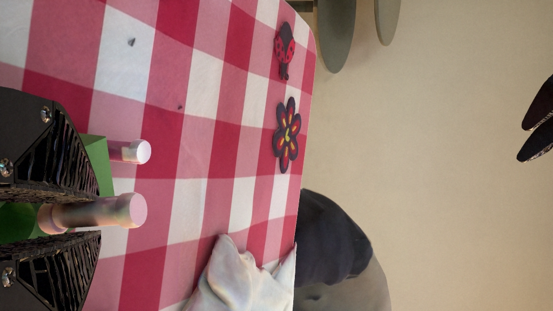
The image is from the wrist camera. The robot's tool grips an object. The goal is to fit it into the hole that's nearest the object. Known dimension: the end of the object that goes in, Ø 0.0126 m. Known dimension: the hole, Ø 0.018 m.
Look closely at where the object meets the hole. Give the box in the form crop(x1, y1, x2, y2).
crop(0, 91, 220, 311)
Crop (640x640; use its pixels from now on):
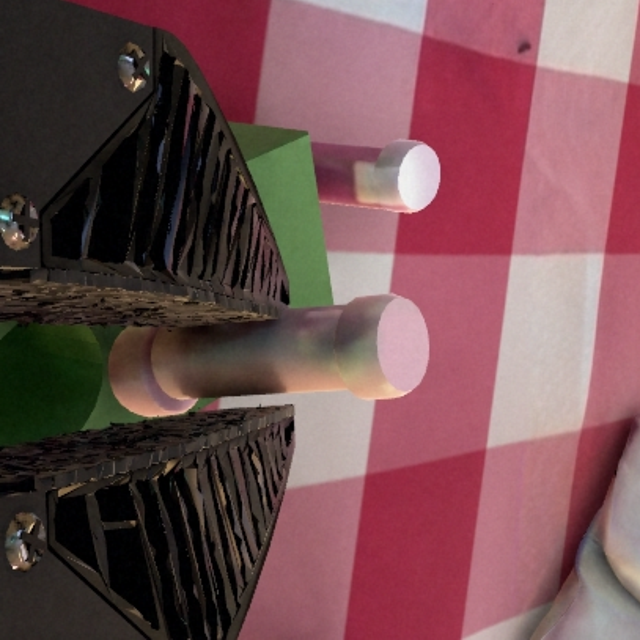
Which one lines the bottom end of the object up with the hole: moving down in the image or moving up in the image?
down
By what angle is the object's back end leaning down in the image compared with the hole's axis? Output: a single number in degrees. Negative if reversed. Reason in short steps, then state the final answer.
Leading end at (140, 368)
30 mm back along its center line: (338, 352)
If it were straight, that would be at (327, 406)
The difference has a component of 55.7 px up in the image
At about 8.36 px/mm, that's 55.7 / 8.36 = 6.7 mm
Its back end leans asin(6.7 / 30) = 13° that way, so its leading end points down in the image
So: -13
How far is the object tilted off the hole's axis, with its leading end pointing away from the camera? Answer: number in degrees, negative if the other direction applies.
-1
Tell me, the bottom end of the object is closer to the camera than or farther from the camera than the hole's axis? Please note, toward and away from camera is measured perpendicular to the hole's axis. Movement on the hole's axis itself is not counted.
farther
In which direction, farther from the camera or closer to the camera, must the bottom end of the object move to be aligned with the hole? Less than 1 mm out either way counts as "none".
closer
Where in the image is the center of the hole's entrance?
(44, 383)
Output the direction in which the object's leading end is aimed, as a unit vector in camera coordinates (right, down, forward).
[-0.95, 0.10, 0.31]
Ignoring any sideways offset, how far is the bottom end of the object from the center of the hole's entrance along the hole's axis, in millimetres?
3.8 mm
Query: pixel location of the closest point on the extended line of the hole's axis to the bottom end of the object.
(66, 388)
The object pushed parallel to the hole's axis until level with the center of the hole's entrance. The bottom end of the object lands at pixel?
(117, 363)
